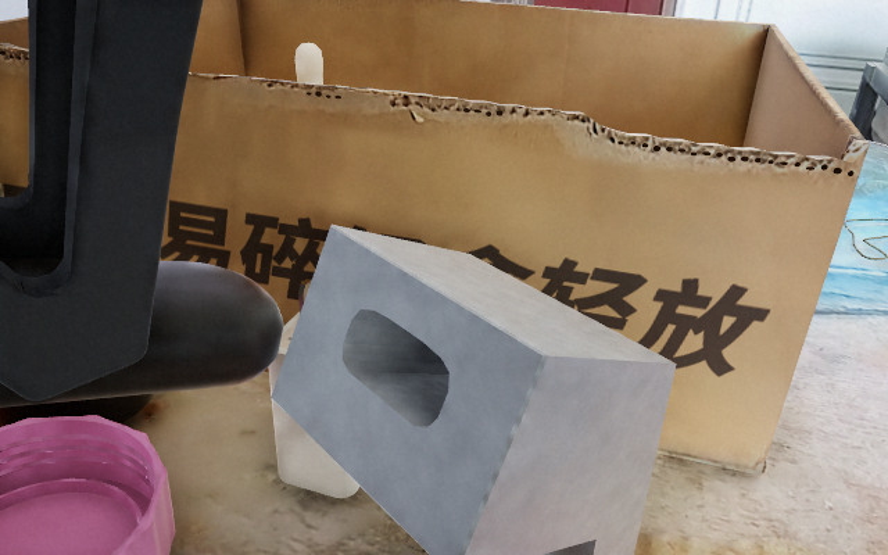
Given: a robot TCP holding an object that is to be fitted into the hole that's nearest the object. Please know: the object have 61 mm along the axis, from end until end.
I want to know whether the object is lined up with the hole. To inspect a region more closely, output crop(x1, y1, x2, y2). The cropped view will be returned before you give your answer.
crop(20, 25, 550, 555)
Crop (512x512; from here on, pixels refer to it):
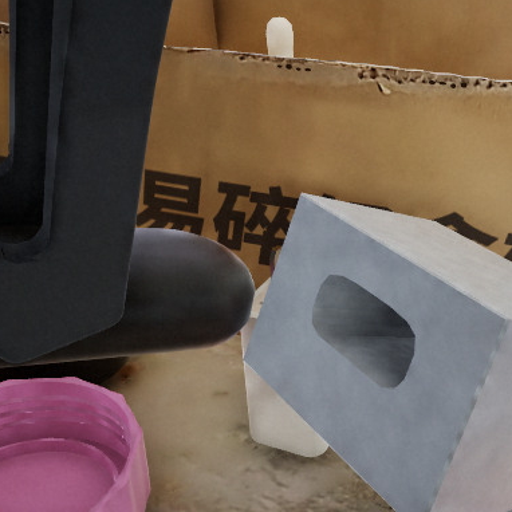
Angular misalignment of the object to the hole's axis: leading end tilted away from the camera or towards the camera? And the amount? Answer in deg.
towards, 8°
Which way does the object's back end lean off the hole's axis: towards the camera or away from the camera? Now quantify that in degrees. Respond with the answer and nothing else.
away, 8°
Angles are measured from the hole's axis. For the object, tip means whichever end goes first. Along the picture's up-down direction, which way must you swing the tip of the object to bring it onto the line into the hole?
Downward
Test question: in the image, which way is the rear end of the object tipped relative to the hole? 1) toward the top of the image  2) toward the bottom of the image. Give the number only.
2
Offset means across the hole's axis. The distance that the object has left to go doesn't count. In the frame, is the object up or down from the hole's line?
It's up from the line in the frame.
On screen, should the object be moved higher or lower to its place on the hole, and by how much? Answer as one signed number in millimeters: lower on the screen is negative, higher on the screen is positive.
-7.0 mm
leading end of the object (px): (240, 282)
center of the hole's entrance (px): (360, 327)
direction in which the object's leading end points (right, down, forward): [0.78, 0.00, 0.63]
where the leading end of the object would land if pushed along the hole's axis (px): (363, 293)
